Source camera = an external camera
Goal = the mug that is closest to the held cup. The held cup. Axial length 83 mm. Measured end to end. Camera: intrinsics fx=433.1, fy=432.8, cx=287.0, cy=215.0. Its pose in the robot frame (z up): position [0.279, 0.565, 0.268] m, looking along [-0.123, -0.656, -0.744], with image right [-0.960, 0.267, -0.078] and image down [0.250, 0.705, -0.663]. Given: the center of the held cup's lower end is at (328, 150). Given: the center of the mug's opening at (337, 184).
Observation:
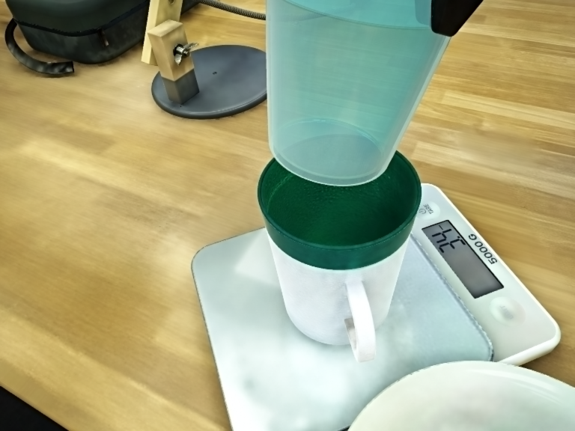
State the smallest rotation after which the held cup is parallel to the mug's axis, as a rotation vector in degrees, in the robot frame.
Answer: [-4, 13, 0]
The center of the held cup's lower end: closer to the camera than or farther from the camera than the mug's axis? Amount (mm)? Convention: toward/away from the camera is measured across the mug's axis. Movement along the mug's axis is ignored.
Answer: farther, 11 mm
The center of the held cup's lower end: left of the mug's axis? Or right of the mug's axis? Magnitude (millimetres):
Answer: left, 4 mm
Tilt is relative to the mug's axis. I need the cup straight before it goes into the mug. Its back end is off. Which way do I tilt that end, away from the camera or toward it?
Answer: Toward the camera.
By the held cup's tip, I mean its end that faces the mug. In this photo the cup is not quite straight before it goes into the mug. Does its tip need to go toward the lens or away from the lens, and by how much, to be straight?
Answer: Away from the lens, 8°
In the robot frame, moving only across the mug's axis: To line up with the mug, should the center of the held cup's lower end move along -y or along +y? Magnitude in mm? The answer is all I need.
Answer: +y, 12 mm
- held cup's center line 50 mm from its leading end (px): (352, 41)
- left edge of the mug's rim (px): (260, 184)
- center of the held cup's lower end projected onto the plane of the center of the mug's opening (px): (328, 167)
